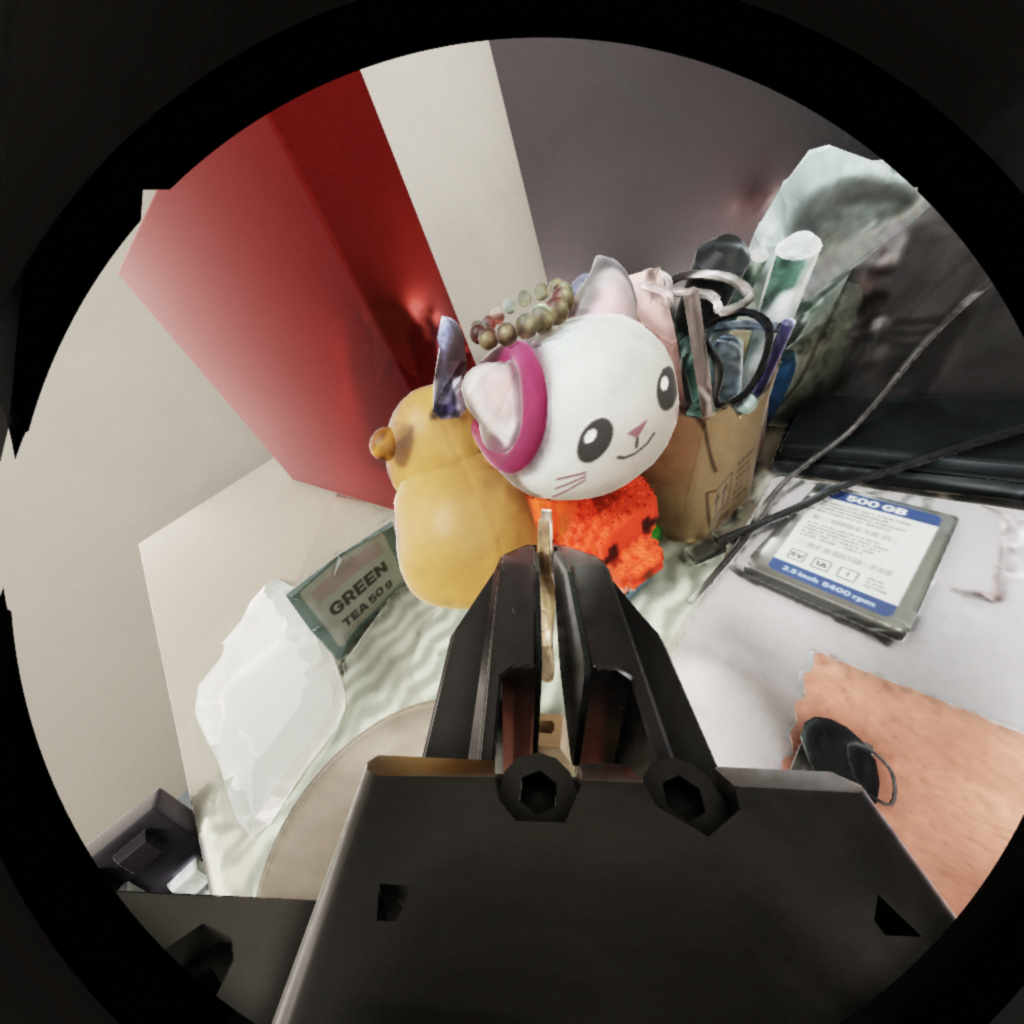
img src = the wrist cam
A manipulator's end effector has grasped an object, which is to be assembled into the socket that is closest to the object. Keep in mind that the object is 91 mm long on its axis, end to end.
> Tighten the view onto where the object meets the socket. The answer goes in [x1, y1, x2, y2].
[490, 630, 610, 750]
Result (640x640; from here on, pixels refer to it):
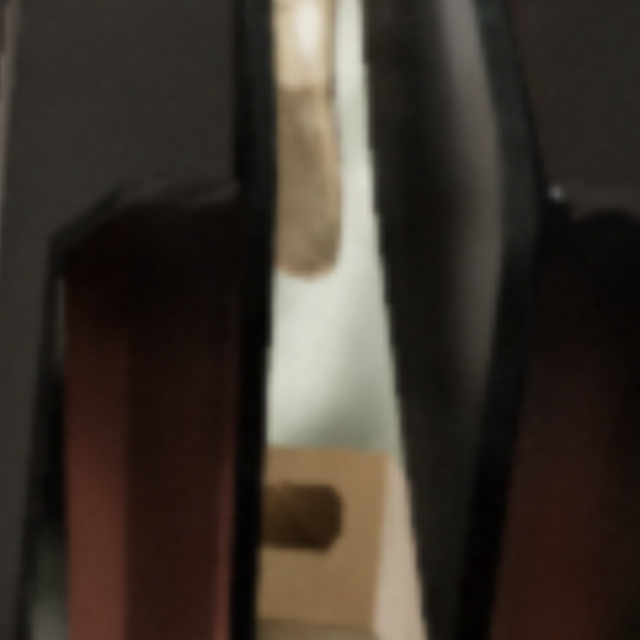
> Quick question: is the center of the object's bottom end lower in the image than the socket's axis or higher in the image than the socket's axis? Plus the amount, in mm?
6 mm higher
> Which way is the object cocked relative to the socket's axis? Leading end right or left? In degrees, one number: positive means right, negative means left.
-15
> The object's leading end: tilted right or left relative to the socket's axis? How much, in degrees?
15 degrees left
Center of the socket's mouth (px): [299, 516]
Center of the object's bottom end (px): [302, 268]
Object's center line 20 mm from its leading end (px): [302, 136]
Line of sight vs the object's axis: 25 degrees
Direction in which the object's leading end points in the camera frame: [0.06, 0.76, 0.65]
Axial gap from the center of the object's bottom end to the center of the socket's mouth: 29 mm
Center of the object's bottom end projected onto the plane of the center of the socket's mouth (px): [391, 423]
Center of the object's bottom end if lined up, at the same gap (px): [198, 368]
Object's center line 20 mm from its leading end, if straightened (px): [228, 138]
